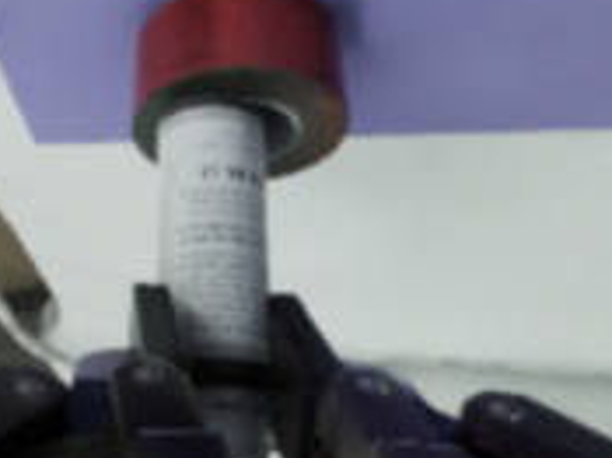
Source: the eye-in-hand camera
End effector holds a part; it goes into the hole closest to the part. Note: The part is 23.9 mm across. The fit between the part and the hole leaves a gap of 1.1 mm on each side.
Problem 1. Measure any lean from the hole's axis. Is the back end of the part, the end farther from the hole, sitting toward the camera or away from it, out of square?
Away from it
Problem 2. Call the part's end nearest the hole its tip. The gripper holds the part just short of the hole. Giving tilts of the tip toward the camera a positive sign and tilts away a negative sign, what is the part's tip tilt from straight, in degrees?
+3°
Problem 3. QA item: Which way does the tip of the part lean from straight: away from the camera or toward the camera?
The tip leans 3° toward the camera.
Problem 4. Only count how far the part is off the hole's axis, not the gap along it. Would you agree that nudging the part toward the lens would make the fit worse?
Yes
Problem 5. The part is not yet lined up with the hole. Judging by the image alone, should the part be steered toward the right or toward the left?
Toward the right
